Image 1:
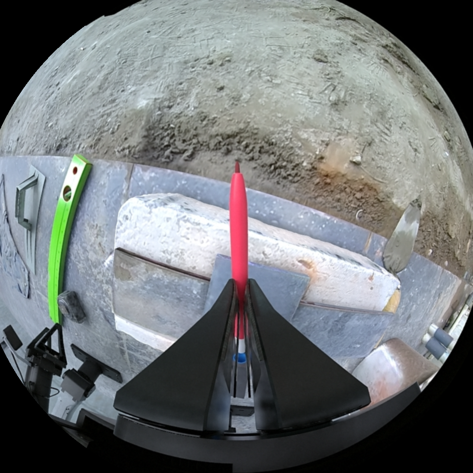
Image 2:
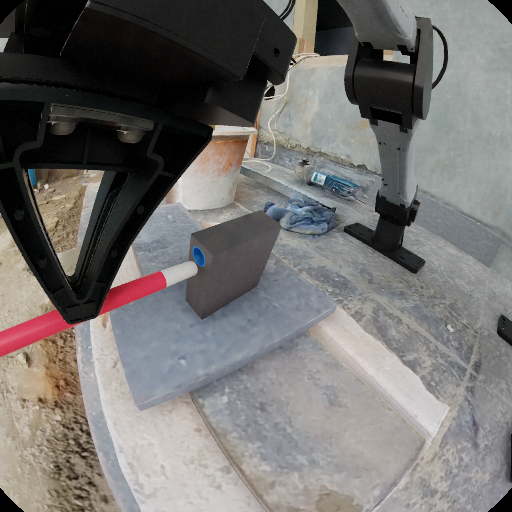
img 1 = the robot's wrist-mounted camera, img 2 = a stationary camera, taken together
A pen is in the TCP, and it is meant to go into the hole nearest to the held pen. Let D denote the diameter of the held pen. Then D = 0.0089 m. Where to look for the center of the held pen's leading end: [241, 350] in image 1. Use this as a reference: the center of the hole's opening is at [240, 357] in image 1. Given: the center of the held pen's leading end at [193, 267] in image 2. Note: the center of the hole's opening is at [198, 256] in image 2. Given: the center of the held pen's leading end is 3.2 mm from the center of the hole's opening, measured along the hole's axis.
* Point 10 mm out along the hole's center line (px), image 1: [241, 349]
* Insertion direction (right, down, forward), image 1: [-0.05, 0.98, 0.20]
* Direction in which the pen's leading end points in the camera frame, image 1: [0.03, 0.94, 0.33]
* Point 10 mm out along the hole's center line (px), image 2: [182, 263]
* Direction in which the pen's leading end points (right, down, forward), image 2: [0.61, -0.26, 0.75]
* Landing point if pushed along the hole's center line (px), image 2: [198, 265]
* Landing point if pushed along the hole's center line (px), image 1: [241, 352]
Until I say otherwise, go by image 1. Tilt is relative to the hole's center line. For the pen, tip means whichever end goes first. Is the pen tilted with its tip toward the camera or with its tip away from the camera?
It's tilted 8° with its tip away from the camera.
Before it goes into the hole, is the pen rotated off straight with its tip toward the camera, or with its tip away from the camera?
It's rotated with its tip away from the camera.
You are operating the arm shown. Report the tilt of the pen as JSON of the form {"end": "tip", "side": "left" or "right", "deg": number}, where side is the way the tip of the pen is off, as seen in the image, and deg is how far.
{"end": "tip", "side": "right", "deg": 3}
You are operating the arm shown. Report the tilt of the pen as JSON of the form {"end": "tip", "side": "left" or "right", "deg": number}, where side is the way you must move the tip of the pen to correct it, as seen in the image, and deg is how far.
{"end": "tip", "side": "left", "deg": 3}
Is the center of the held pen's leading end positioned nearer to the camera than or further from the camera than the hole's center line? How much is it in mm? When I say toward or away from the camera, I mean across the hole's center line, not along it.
6 mm further
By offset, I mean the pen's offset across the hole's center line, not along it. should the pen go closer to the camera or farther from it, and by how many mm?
closer to the camera, 6 mm
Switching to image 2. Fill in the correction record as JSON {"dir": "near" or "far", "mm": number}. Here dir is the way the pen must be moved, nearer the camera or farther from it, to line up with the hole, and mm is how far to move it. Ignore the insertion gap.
{"dir": "near", "mm": 4}
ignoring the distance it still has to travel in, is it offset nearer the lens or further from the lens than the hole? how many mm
further from the lens, 4 mm
